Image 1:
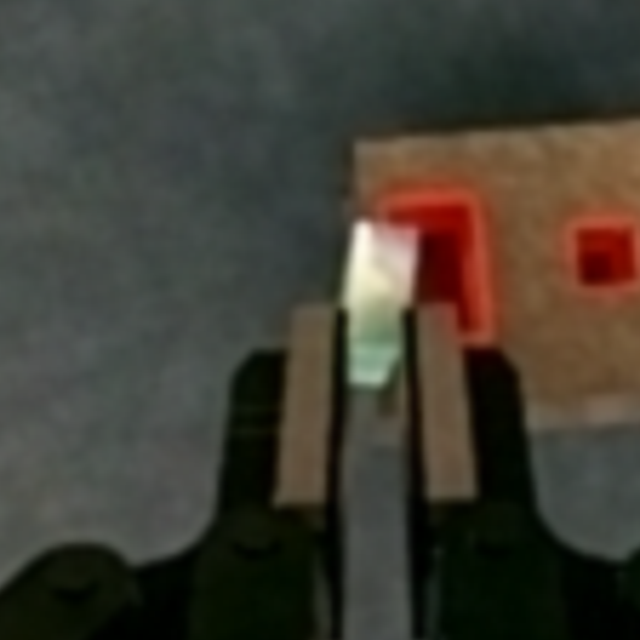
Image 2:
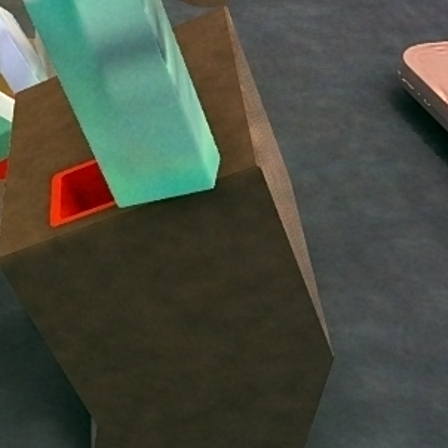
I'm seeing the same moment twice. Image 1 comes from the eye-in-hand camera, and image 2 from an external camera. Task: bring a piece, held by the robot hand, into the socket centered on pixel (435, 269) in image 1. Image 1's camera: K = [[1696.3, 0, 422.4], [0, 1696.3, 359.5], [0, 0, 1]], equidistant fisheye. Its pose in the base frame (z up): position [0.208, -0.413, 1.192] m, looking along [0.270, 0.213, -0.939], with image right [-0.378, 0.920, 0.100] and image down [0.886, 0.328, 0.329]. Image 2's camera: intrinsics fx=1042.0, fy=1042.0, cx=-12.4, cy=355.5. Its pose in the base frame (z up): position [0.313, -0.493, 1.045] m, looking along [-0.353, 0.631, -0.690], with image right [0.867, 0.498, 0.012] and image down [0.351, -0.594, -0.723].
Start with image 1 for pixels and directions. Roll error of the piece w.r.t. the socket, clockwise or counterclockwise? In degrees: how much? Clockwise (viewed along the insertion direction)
clockwise, 12.2°
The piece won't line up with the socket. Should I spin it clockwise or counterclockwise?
Spin it 12.2° counterclockwise.
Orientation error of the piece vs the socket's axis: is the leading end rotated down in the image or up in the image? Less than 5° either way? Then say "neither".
neither
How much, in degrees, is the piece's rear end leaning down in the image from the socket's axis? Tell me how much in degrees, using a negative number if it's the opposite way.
1.1
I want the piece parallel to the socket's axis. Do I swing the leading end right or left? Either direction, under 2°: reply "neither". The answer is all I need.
neither
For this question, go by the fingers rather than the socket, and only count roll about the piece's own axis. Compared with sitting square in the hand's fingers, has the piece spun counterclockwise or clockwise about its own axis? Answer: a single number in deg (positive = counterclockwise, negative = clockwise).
-7.0
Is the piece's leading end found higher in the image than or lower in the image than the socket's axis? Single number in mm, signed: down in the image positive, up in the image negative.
10.1
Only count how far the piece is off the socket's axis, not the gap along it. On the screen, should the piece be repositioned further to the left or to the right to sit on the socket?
It should be repositioned further to the right.
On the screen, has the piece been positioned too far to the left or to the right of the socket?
It has been positioned too far to the left.
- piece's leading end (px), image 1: [362, 333]
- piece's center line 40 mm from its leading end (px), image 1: [380, 286]
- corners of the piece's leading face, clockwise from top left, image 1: [343, 281], [393, 287], [382, 385], [331, 379]
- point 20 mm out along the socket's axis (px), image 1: [446, 240]
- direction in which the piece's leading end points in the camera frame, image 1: [-0.09, 0.13, 0.99]
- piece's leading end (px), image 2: [169, 184]
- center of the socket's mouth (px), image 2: [117, 176]
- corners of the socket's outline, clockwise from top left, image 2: [61, 175], [175, 132], [179, 176], [59, 220]
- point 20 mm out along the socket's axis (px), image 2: [65, 69]
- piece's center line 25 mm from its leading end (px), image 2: [105, 32]
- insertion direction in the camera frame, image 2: [0.45, 0.67, 0.58]
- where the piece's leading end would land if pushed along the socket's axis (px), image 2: [176, 199]
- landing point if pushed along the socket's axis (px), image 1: [361, 336]
